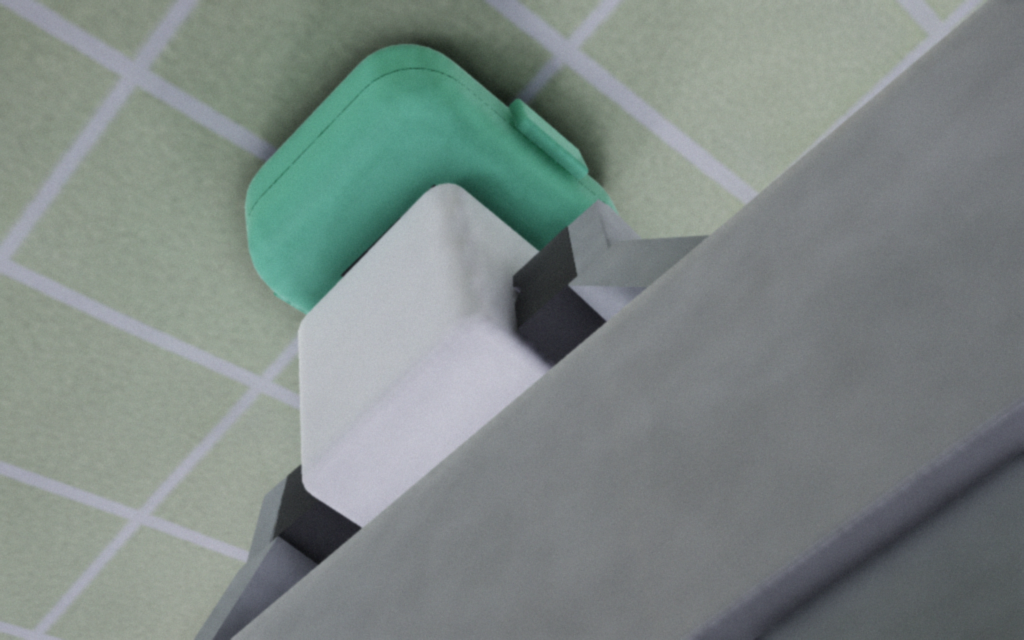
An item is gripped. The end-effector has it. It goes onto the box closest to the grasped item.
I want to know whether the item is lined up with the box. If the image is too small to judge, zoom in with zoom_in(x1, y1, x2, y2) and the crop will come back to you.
zoom_in(130, 0, 760, 630)
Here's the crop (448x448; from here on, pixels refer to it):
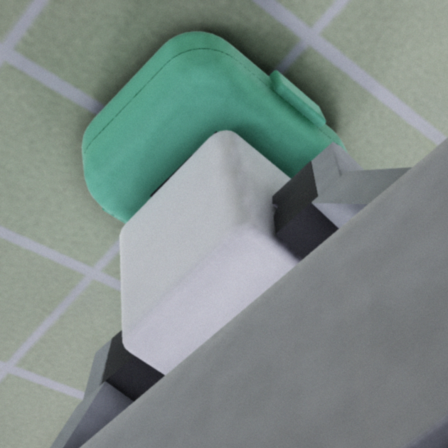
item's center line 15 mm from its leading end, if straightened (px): (238, 275)
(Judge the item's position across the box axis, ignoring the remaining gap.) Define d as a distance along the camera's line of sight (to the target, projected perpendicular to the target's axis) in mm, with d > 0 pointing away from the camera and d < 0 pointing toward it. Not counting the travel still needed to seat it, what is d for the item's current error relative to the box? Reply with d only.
3
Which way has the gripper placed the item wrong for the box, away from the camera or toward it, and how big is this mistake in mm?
Away from the camera, 3 mm.
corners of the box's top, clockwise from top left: (207, 72), (365, 197), (250, 297), (85, 198)
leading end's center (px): (226, 226)
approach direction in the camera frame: [-0.20, -0.62, 0.76]
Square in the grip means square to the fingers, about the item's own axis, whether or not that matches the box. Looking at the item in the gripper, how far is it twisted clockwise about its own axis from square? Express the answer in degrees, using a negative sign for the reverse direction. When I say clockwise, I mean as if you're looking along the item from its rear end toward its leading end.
-2
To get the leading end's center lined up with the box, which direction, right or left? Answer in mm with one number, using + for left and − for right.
-2
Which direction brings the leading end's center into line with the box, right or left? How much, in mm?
2 mm right
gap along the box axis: 5 mm
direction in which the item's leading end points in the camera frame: [-0.13, -0.53, 0.84]
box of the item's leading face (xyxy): [109, 120, 339, 316]
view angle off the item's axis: 32 degrees
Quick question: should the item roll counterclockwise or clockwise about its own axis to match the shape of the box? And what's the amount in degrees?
0 degrees
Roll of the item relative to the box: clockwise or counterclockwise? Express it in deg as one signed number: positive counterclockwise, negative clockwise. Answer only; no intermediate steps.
0
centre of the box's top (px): (231, 197)
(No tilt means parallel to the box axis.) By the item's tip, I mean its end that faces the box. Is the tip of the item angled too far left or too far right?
Too far right
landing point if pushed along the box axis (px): (222, 210)
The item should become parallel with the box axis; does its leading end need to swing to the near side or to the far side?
near side
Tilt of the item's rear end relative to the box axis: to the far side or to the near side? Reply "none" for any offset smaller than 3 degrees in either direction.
near side
